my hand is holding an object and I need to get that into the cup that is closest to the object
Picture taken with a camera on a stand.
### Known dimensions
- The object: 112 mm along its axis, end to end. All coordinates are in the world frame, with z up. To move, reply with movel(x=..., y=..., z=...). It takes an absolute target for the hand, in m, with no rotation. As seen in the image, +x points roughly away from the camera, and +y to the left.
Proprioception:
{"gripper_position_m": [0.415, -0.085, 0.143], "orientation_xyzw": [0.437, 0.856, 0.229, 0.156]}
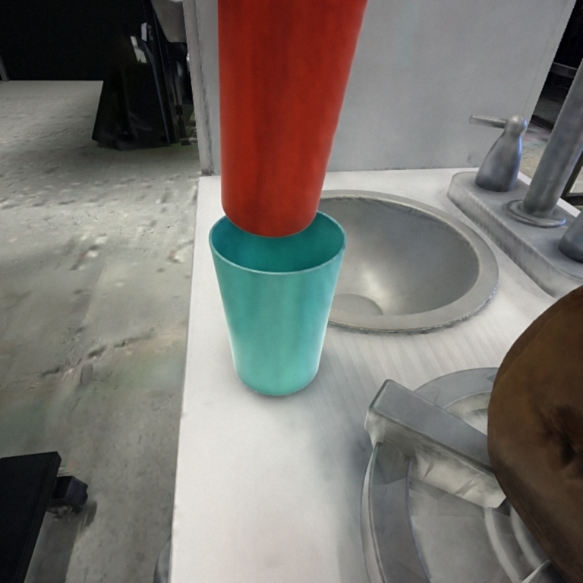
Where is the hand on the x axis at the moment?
0.415 m

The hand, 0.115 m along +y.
movel(x=0.415, y=0.030, z=0.143)
